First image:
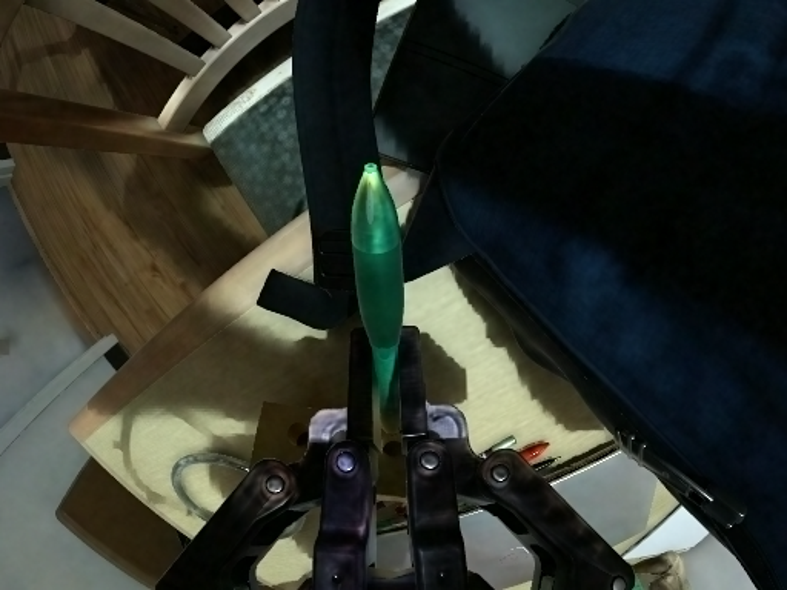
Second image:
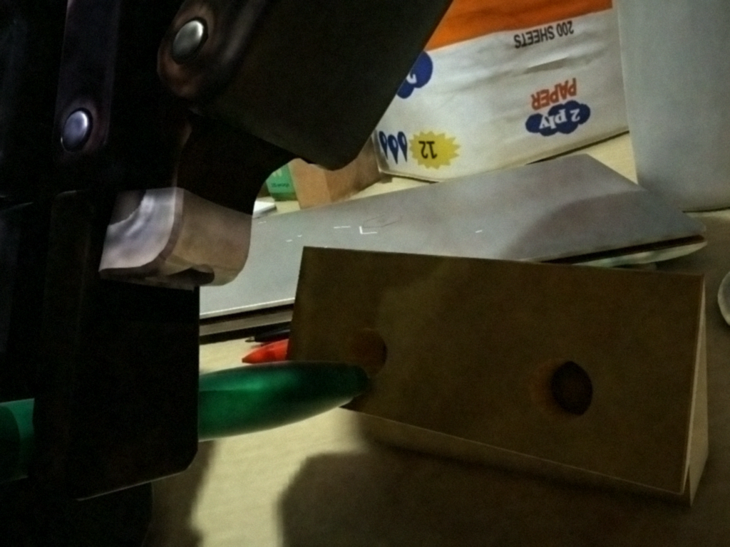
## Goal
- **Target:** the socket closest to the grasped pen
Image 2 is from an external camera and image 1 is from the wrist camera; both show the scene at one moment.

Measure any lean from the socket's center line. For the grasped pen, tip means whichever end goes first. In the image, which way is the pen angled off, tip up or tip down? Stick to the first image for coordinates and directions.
Tip down

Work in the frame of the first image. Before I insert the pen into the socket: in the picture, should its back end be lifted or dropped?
Dropped

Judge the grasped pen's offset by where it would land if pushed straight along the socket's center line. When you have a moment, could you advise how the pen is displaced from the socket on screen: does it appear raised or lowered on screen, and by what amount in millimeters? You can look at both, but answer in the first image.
Raised, 6.9 mm

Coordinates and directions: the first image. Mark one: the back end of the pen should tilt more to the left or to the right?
right

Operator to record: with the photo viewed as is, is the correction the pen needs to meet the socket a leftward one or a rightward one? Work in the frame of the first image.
Rightward
